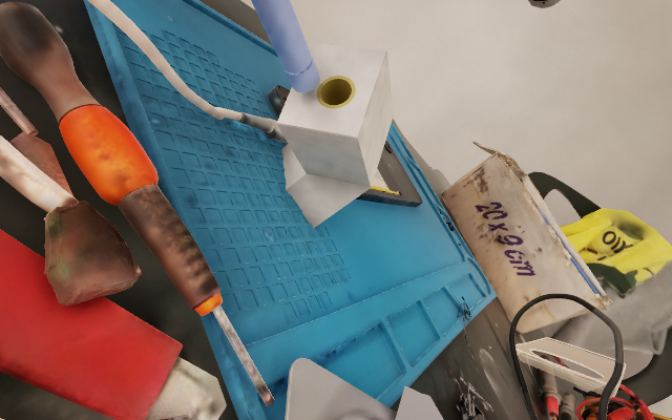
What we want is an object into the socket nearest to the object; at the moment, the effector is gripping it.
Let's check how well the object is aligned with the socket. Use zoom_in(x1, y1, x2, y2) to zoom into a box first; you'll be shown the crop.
zoom_in(240, 0, 390, 150)
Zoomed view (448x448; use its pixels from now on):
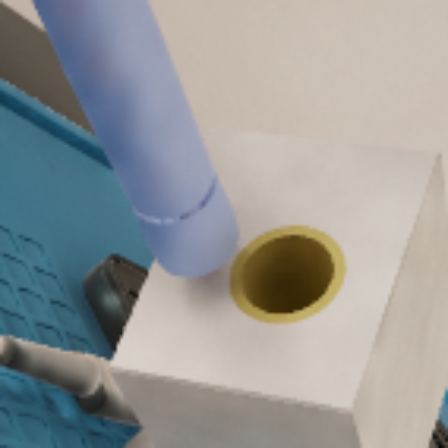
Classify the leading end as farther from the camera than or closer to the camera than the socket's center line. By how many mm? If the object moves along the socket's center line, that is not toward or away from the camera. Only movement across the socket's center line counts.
Farther, 4.9 mm
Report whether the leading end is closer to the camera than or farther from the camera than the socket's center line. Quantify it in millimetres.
Farther, 4.9 mm
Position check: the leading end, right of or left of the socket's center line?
Left
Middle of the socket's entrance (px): (286, 274)
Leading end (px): (199, 247)
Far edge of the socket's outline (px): (273, 238)
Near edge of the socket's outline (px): (300, 310)
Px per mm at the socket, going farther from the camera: 6.5
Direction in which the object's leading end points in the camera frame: [0.22, 0.35, 0.91]
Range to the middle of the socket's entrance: 14.8 cm
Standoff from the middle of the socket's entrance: 4.4 mm
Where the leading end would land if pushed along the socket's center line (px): (208, 270)
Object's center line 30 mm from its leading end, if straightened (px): (118, 48)
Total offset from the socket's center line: 10.3 mm
